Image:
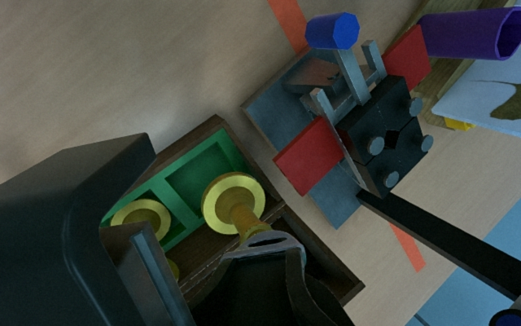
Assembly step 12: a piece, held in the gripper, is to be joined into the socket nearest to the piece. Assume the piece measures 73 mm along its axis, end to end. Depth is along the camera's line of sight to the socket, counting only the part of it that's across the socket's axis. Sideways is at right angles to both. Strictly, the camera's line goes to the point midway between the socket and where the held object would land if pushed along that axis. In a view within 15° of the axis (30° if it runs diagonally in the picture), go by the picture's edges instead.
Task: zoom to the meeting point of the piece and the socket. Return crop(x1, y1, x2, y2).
crop(130, 70, 320, 260)
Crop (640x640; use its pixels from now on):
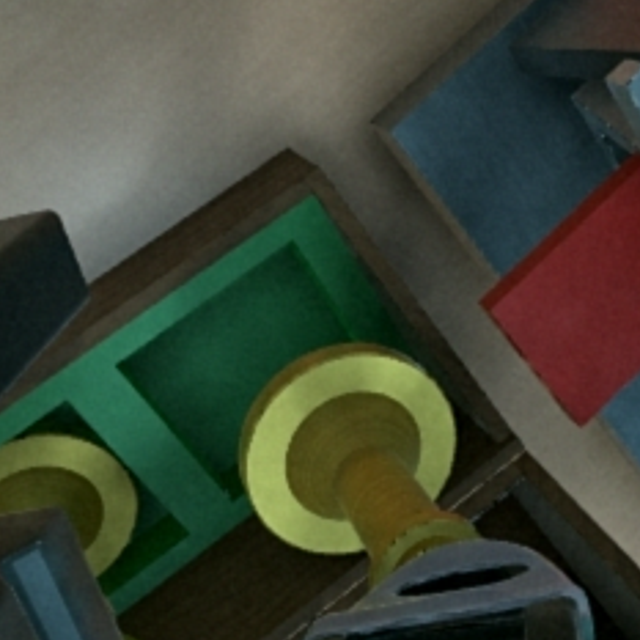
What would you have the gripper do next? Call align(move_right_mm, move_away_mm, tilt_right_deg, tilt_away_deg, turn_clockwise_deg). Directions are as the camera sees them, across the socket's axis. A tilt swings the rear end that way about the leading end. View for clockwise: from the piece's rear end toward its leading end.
align(-5.0, -3.3, 3, 6, 0)
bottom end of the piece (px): (345, 443)
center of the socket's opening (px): (261, 375)
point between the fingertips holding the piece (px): (477, 597)
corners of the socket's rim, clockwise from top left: (112, 365), (293, 237), (389, 384), (232, 503)
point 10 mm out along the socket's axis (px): (276, 395)
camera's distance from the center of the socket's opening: 21.2 cm
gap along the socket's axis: 33 mm
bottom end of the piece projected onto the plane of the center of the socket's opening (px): (288, 371)
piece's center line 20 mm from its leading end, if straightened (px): (388, 497)
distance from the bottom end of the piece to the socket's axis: 6 mm
